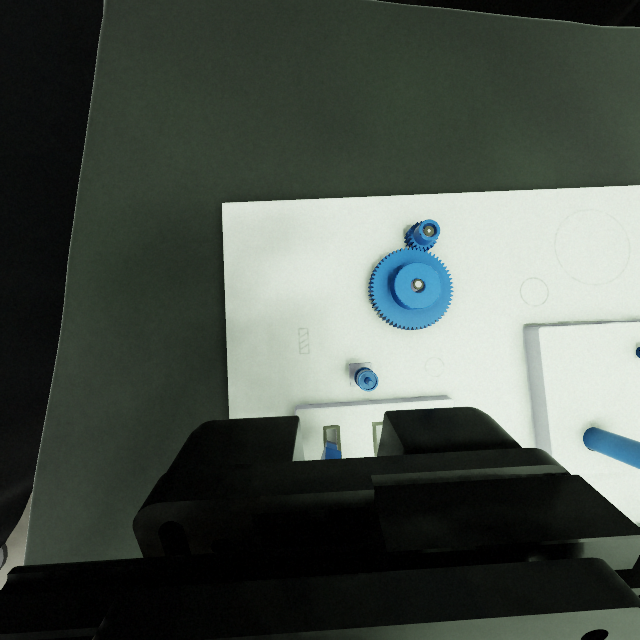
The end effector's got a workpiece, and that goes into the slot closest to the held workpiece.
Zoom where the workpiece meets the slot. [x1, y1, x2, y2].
[290, 390, 390, 490]
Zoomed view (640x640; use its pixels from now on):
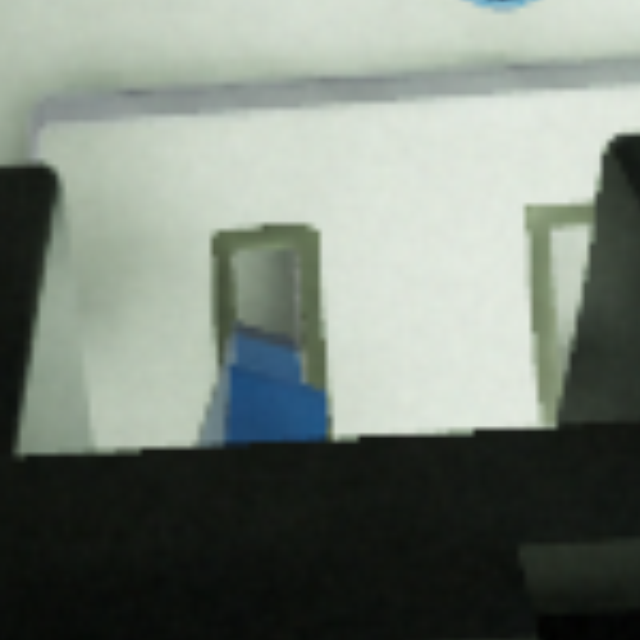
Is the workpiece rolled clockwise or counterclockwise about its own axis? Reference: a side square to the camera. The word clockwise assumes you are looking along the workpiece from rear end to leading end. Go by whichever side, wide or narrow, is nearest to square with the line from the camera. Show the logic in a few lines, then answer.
Across its leading end, its midline runs from (206, 405) to (269, 423)
Square to the camera, that would run from (205, 417) to (271, 412)
So it's rolled about 21° clockwise
Final answer: clockwise
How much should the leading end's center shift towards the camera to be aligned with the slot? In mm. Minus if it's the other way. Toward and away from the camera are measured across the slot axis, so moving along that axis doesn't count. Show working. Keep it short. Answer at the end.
Leading end at (238, 414), slot at (270, 338)
Gap along the axis ≈ 19.9 mm
Pushed straight in, it lands at (228, 328)
Its miss has a component of 16.5 px closer to the camera
Scale that way ≈ 9.19 px/mm
Offset = 16.5 / 9.19 = 1.8 mm
Final answer: -1.8
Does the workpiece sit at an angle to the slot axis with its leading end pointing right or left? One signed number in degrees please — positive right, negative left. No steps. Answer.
2
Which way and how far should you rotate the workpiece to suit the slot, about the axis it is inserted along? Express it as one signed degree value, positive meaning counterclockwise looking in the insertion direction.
+20°
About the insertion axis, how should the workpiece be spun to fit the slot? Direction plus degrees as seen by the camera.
CCW 20°
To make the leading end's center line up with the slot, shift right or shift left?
right
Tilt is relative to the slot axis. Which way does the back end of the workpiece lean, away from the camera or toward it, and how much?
Away from the camera, 8 degrees.
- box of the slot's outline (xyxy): [231, 246, 309, 430]
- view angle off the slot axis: 23°
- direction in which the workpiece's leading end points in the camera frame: [-0.02, -0.09, 1.00]
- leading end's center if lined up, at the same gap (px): (285, 426)
